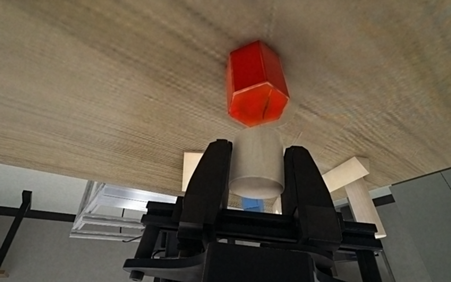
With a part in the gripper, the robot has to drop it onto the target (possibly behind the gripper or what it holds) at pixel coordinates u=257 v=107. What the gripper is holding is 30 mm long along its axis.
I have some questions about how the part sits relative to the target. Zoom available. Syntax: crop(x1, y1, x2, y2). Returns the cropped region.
crop(180, 50, 340, 210)
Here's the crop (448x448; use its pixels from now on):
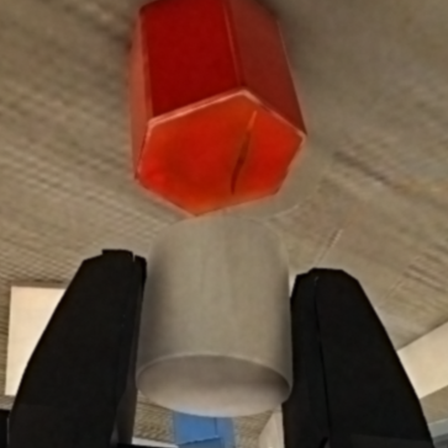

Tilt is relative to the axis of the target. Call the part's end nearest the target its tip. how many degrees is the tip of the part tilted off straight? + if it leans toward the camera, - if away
-3°

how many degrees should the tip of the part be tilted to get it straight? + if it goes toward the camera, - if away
+3°

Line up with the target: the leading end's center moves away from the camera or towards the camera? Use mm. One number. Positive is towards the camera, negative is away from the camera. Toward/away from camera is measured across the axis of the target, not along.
1.5

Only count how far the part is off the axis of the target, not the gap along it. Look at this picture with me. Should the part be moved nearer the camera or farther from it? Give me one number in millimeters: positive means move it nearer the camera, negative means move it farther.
+1.5 mm

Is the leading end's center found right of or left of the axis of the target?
left

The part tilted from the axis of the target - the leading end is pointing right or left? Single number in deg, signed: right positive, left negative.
8
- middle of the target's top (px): [216, 161]
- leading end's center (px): [217, 257]
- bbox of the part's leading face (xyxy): [148, 214, 288, 292]
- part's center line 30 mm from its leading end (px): [211, 389]
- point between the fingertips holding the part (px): [215, 293]
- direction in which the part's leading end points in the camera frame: [0.12, -0.82, 0.56]
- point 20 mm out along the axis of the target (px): [227, 231]
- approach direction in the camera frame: [-0.03, -0.84, 0.54]
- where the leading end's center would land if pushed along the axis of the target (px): [205, 167]
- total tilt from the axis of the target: 9°
